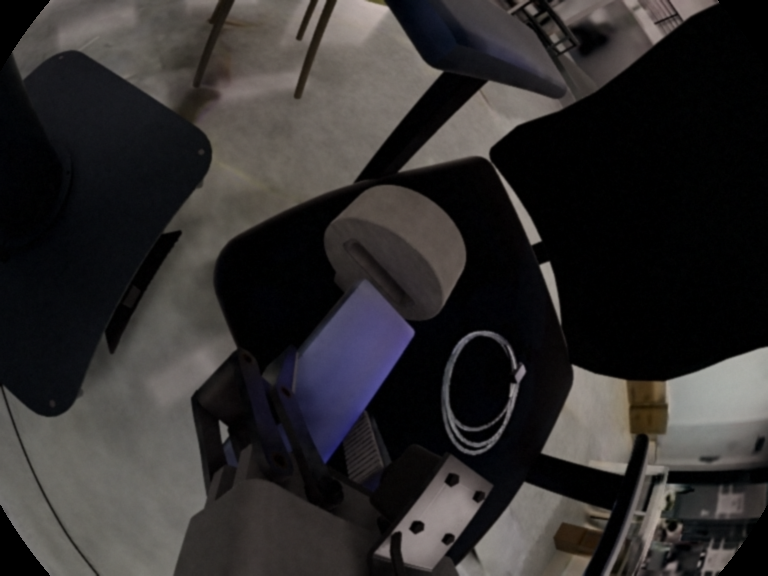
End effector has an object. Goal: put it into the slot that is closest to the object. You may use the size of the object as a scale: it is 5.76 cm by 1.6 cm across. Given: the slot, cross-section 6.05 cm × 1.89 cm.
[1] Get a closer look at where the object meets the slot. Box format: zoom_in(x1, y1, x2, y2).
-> zoom_in(180, 190, 530, 540)
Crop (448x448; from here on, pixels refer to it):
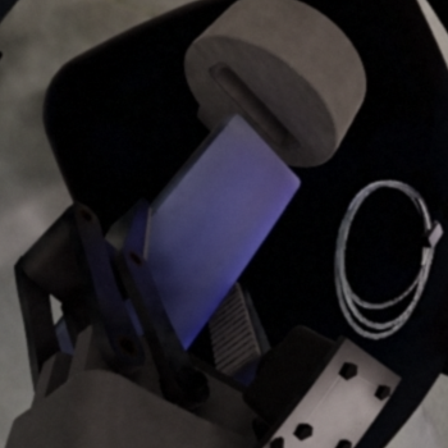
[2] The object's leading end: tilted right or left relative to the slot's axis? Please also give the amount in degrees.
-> right, 2°
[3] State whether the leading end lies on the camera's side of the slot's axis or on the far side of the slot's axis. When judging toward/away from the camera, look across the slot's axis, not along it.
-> far side
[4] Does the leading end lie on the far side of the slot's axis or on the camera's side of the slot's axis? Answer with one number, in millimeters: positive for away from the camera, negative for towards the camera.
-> 5.6
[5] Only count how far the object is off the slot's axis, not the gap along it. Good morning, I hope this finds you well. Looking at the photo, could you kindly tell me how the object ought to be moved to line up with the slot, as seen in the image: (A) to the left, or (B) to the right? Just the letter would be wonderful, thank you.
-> A
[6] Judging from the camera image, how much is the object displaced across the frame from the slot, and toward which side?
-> 17.6 mm toward the right
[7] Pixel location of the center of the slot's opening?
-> (255, 108)
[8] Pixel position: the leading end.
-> (265, 148)
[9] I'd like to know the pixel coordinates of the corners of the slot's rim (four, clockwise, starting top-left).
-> (210, 74), (226, 64), (299, 143), (279, 147)
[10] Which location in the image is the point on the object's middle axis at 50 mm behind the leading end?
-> (212, 219)
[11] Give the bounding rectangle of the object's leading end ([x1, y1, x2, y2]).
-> [226, 110, 303, 181]
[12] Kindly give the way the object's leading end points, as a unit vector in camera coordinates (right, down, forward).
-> [0.54, -0.69, 0.48]
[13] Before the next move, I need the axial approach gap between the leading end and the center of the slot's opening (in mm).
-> 13.5 mm
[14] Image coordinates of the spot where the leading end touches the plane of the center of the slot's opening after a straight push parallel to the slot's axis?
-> (277, 131)
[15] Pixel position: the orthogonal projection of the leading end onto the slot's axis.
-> (242, 126)
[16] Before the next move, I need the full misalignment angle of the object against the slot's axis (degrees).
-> 2°
